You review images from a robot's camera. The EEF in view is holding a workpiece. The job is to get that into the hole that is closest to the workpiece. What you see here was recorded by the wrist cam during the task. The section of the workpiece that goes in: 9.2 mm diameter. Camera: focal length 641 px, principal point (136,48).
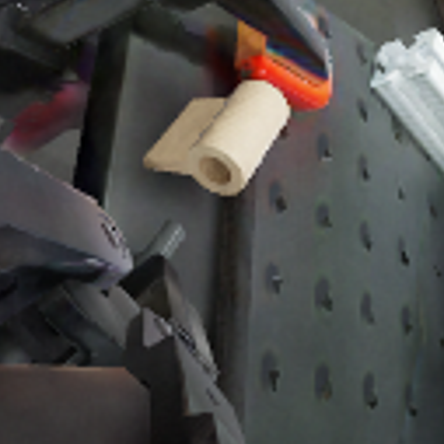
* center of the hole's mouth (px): (214,170)
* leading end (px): (175,227)
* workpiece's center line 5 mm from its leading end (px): (164,242)
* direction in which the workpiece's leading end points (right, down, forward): [0.60, -0.66, 0.45]
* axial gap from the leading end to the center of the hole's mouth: 22.1 mm
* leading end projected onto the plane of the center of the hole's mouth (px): (215,171)
